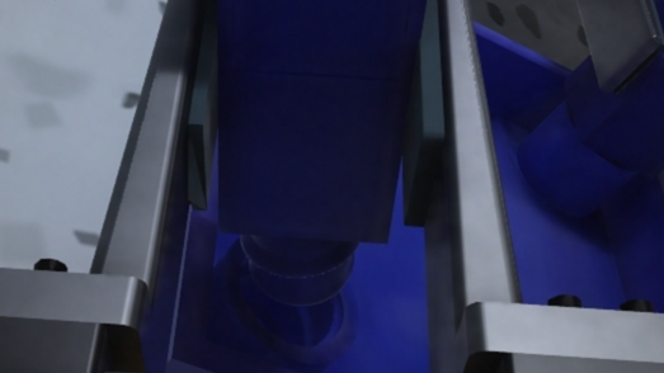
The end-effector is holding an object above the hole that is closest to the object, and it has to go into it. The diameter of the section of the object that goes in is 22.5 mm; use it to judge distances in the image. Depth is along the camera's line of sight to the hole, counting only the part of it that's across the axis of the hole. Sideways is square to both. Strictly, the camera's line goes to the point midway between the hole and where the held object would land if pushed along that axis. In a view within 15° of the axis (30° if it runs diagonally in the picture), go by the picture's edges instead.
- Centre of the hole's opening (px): (292, 293)
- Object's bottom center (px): (299, 267)
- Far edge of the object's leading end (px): (323, 235)
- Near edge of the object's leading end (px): (273, 302)
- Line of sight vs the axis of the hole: 46°
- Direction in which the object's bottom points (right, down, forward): [-0.03, 0.74, 0.67]
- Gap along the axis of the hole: 8.5 mm
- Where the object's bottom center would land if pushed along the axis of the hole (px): (279, 289)
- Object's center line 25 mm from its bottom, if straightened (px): (365, 195)

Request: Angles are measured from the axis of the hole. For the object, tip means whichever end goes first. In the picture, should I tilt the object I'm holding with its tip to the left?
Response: Yes

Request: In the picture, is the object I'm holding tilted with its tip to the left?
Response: No

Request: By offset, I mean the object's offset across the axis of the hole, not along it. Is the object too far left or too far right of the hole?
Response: left

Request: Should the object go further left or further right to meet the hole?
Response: right

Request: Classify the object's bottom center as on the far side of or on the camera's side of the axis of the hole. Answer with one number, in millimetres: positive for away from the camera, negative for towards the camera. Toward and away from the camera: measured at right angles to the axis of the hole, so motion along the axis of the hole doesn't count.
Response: -1.9
